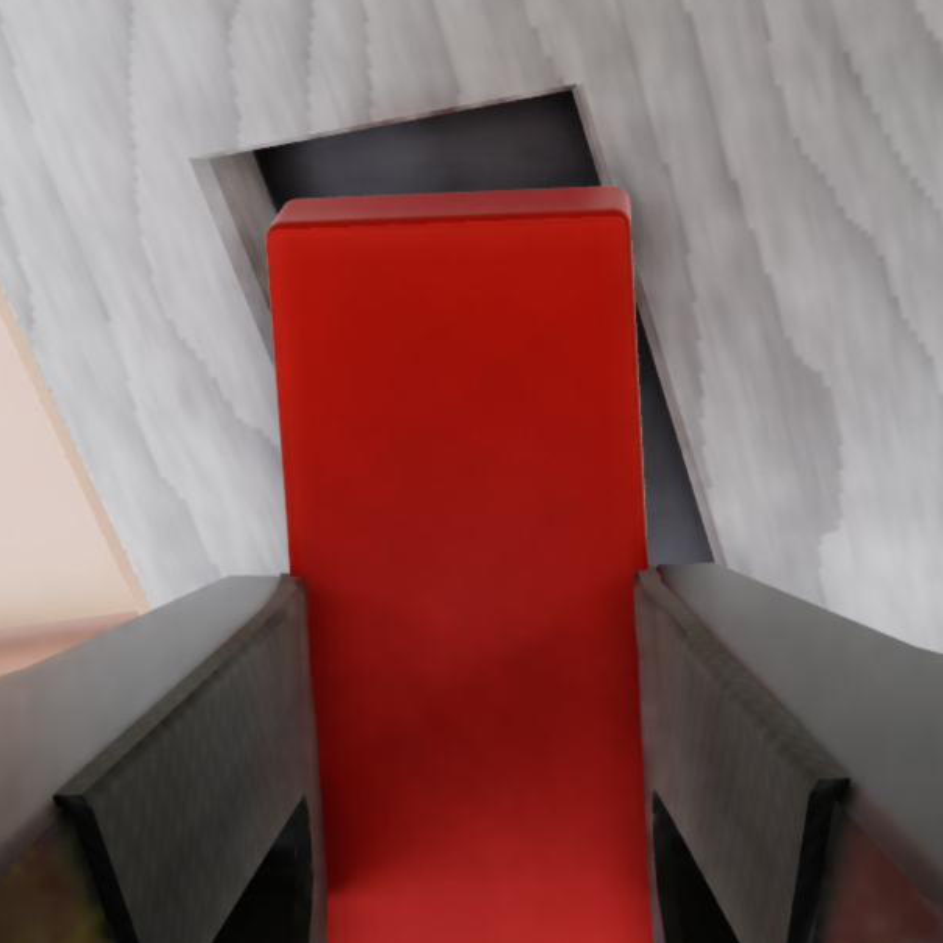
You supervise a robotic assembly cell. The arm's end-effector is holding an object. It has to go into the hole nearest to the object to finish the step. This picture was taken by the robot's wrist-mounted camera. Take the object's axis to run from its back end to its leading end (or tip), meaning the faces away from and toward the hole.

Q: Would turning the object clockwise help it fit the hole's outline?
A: No.

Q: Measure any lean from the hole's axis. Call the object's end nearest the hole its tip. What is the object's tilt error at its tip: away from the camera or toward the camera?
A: The tip is off by 24° away from the camera.
